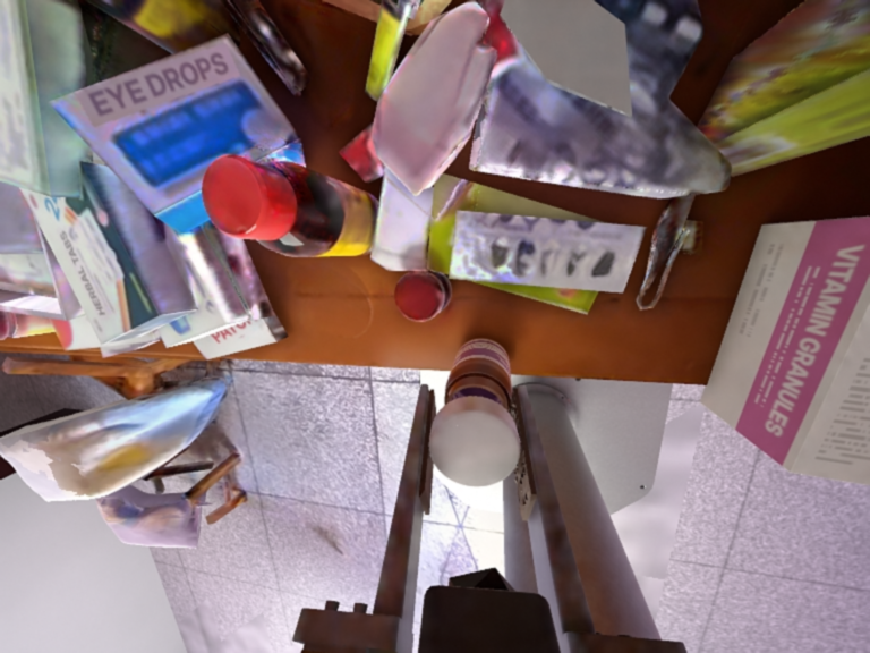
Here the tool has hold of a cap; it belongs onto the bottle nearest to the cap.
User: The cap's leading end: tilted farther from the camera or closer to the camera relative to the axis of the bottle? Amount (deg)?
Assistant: 1° farther
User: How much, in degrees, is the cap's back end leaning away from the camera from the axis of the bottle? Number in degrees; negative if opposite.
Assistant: -1
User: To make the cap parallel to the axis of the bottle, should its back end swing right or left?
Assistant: Left
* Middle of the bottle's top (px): [475, 413]
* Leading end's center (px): [473, 434]
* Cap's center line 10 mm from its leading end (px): [474, 449]
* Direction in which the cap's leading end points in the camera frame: [0.09, -0.25, 0.96]
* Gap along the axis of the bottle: 18 mm
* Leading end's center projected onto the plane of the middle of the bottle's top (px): [476, 412]
